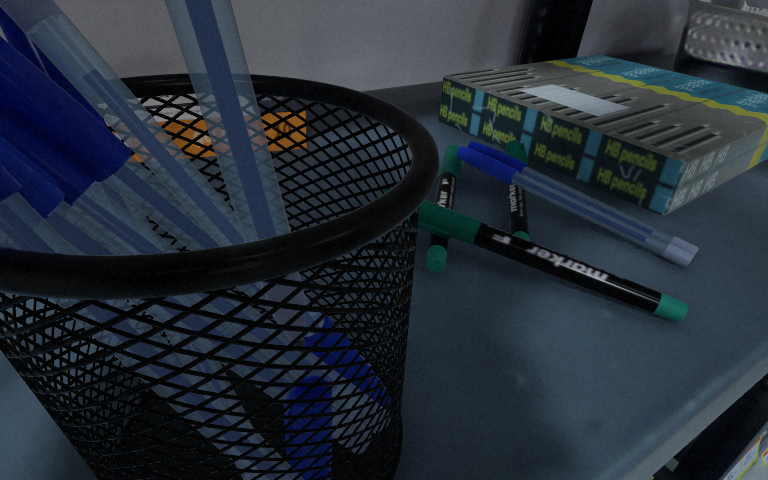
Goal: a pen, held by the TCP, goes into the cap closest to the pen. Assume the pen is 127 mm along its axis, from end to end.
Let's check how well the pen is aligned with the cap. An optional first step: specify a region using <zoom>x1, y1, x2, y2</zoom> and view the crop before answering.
<zoom>180, 230, 430, 480</zoom>
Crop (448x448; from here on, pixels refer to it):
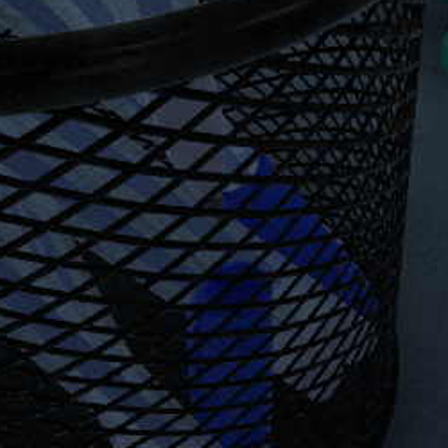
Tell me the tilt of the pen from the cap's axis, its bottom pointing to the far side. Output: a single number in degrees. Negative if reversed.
1
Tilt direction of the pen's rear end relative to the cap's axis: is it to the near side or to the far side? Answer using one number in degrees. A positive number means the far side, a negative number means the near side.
-1
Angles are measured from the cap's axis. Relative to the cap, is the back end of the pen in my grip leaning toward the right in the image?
No
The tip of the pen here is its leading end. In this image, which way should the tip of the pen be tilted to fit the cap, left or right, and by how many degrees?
Left, 10 degrees
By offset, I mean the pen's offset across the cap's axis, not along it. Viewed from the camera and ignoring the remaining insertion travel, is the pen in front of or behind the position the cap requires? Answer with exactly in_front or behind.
in_front
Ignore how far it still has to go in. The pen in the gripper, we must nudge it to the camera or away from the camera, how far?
Away from the camera, 5.0 mm.
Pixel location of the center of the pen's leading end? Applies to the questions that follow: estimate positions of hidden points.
[221, 227]
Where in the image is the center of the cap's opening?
[235, 288]
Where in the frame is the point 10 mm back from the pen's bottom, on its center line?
[201, 162]
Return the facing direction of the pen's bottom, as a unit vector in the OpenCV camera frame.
[0.10, 0.82, 0.56]
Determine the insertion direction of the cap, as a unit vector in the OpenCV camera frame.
[-0.06, 0.85, 0.53]
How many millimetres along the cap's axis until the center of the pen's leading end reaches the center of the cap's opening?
15.9 mm
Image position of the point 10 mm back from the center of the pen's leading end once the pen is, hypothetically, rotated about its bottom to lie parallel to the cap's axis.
[217, 159]
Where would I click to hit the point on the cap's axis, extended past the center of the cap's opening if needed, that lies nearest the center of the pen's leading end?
[231, 195]
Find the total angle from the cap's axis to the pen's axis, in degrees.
10
